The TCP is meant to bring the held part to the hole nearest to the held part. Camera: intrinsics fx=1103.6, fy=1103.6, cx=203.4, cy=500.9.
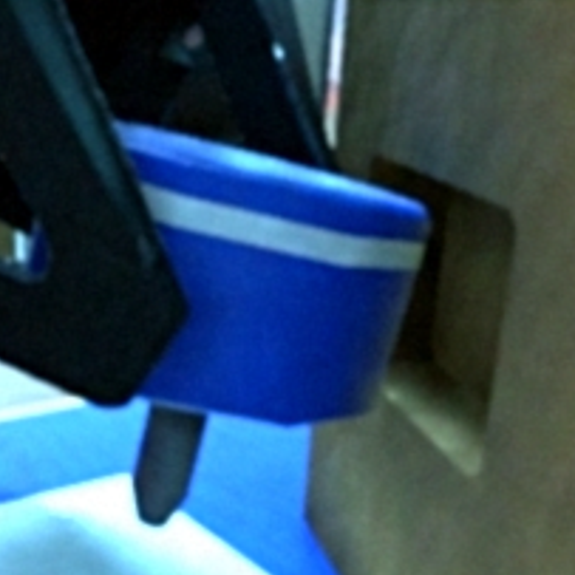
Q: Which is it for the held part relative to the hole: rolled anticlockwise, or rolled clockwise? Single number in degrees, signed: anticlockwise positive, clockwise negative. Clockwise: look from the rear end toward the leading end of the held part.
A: 3

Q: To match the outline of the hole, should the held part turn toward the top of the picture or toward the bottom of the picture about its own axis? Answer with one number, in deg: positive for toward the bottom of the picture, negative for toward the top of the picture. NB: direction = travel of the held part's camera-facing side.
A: 3

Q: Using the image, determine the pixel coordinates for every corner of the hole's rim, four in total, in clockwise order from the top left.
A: [371, 150], [519, 213], [477, 485], [350, 358]

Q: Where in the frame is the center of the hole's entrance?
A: [418, 300]

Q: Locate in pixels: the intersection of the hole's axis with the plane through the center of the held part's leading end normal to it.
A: [380, 300]

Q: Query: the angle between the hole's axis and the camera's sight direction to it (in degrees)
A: 69

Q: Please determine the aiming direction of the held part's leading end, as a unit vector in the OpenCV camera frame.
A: [0.96, 0.17, 0.22]

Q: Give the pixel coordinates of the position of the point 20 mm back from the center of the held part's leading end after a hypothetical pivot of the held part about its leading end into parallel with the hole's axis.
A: [226, 304]

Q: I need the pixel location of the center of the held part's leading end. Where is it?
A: [380, 302]

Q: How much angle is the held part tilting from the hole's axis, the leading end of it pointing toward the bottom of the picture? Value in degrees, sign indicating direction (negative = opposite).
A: 12

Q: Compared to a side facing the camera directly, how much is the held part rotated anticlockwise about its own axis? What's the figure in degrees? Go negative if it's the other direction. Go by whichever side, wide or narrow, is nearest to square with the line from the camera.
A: -8

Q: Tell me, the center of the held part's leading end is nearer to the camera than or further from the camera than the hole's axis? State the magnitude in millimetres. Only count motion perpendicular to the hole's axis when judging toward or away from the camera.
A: 0.1 mm further

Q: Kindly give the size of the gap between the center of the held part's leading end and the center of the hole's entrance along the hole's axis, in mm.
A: 5.1
